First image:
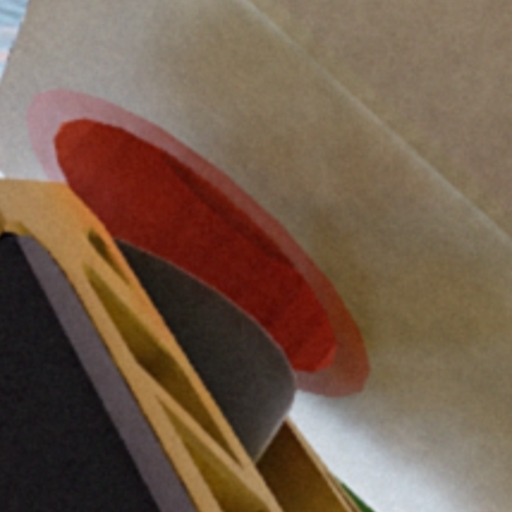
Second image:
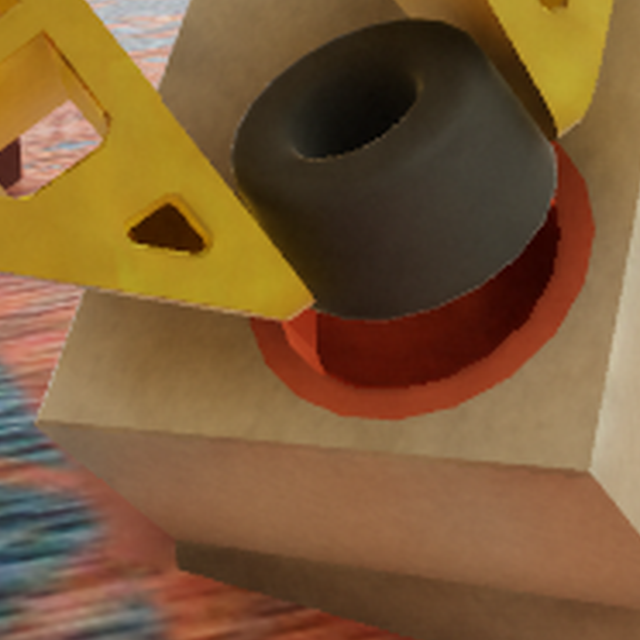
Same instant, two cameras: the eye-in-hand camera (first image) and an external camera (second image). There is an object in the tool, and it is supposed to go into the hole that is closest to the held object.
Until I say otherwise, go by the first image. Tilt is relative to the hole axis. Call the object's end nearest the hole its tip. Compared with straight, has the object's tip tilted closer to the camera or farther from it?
Farther from the camera.

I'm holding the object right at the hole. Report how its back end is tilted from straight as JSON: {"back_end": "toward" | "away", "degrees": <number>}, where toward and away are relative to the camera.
{"back_end": "toward", "degrees": 3.2}

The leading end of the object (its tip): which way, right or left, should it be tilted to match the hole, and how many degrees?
Right, 12.0°

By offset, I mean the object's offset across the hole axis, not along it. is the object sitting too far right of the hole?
yes

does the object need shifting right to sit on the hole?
no

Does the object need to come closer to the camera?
Yes.

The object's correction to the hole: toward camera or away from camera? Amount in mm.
Toward camera, 3 mm.

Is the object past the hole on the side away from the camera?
Yes
